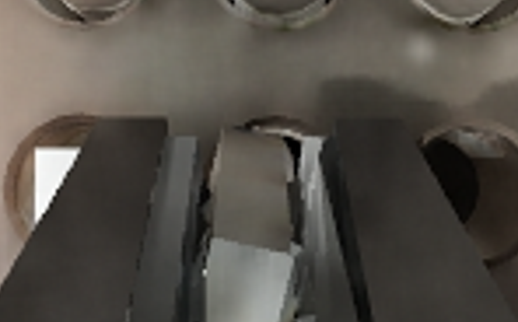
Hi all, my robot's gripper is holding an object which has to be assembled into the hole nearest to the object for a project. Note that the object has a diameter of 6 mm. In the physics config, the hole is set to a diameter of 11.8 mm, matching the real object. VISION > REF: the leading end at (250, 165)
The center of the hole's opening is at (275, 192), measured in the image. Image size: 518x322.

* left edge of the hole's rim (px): (205, 192)
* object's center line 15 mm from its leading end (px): (250, 227)
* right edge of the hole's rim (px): (345, 192)
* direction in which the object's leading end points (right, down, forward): [-0.02, -0.27, 0.96]
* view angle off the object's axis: 17°
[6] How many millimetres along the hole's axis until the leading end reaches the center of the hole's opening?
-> Hard to tell from nearly end-on: probably 0 to 9 mm. A look from the side would settle it.
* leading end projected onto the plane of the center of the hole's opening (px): (251, 165)
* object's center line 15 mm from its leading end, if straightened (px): (246, 163)
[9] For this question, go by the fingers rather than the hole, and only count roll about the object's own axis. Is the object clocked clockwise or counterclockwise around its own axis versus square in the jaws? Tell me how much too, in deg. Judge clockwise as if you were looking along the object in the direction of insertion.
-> 13° clockwise
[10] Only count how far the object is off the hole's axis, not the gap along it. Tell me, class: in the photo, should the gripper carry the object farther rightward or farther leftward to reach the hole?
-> It should carry it farther rightward.
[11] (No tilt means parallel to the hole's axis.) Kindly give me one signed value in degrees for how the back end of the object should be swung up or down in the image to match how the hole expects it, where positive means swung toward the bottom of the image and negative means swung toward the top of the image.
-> -17°
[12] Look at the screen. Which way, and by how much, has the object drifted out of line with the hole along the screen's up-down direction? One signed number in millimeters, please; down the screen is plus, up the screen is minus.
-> -2.3 mm
